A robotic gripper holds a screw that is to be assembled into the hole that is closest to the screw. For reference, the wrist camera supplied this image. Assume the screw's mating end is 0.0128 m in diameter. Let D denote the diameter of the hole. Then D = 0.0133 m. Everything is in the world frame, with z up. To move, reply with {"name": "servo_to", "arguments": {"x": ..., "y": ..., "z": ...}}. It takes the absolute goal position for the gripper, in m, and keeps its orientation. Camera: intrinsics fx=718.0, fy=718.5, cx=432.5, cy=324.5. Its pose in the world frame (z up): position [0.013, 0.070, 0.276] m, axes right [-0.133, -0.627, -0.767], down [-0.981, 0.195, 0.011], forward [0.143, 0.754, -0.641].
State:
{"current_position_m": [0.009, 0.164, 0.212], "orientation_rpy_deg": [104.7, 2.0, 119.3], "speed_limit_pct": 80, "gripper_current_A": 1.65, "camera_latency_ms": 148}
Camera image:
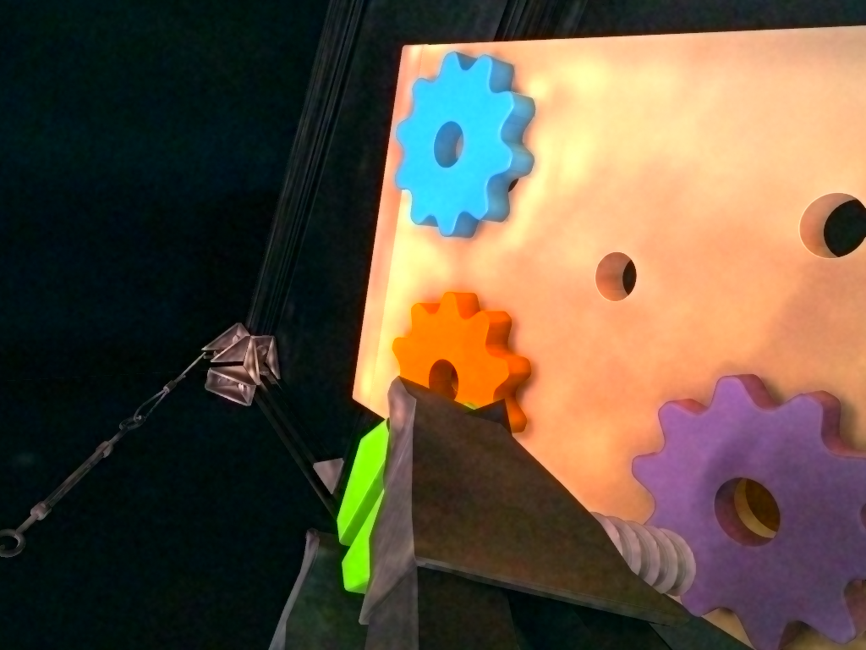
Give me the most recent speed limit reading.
80%
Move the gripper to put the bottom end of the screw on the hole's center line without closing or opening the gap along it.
{"name": "servo_to", "arguments": {"x": 0.014, "y": 0.162, "z": 0.212}}
